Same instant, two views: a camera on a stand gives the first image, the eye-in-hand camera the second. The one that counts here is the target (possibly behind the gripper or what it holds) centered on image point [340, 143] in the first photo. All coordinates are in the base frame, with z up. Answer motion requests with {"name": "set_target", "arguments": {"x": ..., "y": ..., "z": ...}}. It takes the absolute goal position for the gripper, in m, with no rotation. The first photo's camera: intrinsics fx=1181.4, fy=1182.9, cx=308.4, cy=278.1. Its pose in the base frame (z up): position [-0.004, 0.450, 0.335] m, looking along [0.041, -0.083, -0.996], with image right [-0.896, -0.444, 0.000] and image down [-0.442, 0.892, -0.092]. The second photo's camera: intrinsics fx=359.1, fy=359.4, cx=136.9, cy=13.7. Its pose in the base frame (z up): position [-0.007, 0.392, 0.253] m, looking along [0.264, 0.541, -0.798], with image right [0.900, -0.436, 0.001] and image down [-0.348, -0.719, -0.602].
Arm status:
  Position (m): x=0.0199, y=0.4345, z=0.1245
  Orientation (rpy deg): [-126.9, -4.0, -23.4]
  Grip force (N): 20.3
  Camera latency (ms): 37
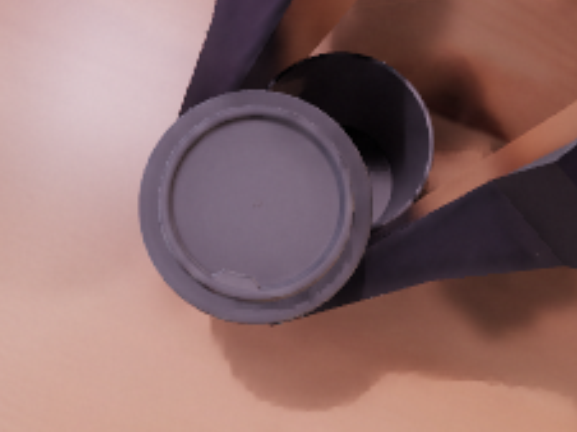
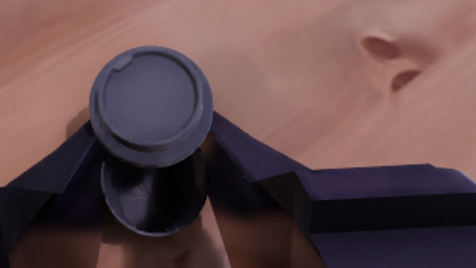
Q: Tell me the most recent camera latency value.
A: 37 ms

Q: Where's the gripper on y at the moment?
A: 0.4345
